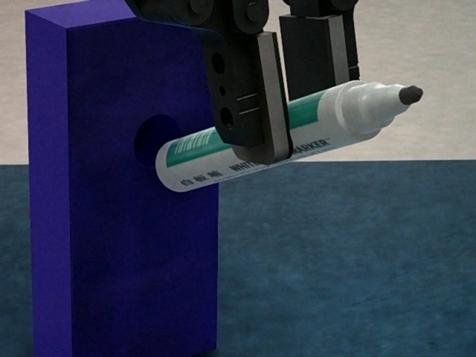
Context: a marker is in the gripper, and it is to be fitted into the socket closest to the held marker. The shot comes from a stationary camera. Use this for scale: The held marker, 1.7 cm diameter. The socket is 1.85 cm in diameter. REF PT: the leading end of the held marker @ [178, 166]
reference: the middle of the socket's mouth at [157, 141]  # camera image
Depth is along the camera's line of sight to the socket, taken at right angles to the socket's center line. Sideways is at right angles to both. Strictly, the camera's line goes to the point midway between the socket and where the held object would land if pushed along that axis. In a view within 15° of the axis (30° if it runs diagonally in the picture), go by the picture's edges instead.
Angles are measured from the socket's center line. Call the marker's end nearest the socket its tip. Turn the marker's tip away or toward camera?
toward
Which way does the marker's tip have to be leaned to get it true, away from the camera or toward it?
Toward
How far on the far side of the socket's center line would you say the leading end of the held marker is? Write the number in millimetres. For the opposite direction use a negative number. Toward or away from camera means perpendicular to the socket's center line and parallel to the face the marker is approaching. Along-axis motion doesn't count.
+3
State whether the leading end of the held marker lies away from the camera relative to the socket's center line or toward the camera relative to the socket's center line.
Away
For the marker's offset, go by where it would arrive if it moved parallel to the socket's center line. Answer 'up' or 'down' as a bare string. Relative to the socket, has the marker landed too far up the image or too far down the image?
down
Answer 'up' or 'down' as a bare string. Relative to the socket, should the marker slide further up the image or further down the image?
up
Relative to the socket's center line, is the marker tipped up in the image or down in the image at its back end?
Up
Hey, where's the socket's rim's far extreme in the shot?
[177, 151]
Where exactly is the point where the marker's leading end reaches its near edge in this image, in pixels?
[155, 157]
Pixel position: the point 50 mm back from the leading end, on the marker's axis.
[258, 141]
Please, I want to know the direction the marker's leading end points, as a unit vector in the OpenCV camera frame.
[-0.51, 0.14, 0.85]
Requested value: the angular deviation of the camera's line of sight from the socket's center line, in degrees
38°
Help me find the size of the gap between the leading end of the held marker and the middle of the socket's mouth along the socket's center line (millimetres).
12 mm
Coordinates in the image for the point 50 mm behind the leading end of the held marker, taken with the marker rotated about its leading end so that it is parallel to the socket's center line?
[270, 212]
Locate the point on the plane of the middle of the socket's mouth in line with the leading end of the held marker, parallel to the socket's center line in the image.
[157, 155]
